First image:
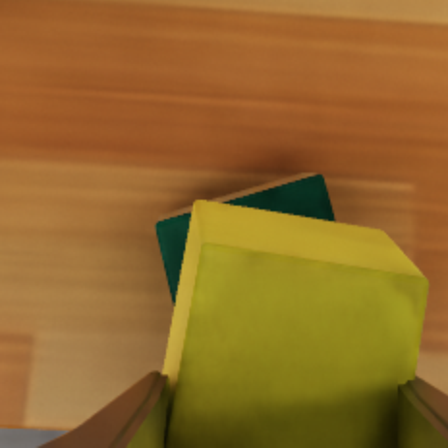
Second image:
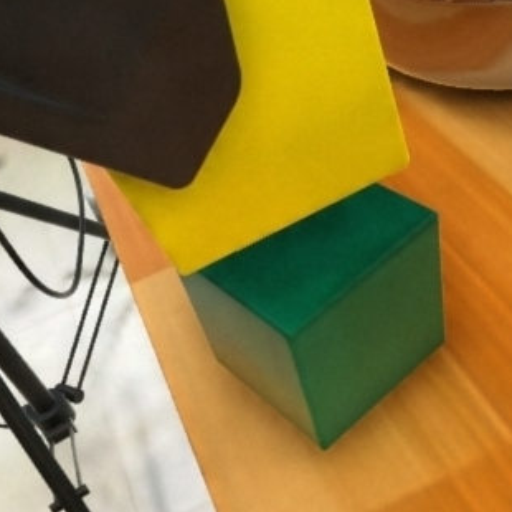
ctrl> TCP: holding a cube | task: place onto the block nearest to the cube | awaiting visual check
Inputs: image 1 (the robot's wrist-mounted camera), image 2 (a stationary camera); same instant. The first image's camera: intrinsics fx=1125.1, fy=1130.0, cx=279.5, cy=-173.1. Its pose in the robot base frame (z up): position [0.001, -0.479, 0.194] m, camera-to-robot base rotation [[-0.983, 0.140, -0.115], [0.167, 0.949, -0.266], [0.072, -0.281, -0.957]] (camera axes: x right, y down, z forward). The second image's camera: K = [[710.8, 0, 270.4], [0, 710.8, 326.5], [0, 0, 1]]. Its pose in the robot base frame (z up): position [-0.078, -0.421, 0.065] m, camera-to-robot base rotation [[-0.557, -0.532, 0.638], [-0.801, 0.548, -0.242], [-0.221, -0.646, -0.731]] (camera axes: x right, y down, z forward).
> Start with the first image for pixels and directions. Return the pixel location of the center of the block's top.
(262, 288)

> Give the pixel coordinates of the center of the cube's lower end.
(273, 315)

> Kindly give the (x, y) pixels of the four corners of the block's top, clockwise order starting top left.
(153, 220), (324, 172), (373, 357), (195, 412)

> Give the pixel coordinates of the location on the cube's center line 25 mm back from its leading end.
(293, 374)

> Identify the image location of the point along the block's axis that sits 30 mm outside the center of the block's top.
(275, 312)

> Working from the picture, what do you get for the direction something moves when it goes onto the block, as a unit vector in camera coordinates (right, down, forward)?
[-0.07, 0.28, 0.96]

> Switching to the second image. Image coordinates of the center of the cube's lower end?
(261, 152)

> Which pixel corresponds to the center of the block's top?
(296, 227)

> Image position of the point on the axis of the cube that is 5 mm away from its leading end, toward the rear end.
(247, 122)

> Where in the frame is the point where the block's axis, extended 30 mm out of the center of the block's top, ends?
(244, 30)

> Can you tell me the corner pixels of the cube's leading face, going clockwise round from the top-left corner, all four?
(141, 141), (327, 45), (413, 166), (183, 280)

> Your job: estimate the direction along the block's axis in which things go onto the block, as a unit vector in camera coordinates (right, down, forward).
[0.22, 0.65, 0.73]

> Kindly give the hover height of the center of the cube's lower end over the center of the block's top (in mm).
14.7 mm

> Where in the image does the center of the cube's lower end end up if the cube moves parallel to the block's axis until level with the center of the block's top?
(284, 236)

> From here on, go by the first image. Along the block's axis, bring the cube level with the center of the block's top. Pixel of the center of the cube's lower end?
(267, 303)

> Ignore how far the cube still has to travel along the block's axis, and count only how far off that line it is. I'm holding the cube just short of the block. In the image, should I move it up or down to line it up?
up

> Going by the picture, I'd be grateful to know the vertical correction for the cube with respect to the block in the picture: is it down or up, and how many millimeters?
Up, 2.2 mm

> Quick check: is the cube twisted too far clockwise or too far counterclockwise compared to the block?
clockwise

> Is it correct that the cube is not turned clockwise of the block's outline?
No

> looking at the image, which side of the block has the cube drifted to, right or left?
right

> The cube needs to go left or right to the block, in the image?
Left

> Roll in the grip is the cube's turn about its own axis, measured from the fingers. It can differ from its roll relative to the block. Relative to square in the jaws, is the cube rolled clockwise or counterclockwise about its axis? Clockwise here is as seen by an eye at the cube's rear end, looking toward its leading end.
Clockwise

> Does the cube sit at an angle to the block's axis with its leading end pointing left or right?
Left

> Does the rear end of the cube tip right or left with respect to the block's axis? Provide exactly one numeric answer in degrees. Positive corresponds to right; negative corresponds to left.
2

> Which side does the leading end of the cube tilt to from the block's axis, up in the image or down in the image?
Up

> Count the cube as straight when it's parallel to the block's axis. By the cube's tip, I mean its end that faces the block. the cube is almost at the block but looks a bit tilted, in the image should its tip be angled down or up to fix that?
its tip should be angled down.

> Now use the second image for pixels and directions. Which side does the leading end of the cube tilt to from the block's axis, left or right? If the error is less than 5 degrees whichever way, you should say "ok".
Right

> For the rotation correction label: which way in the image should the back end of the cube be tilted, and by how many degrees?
Right, 8°
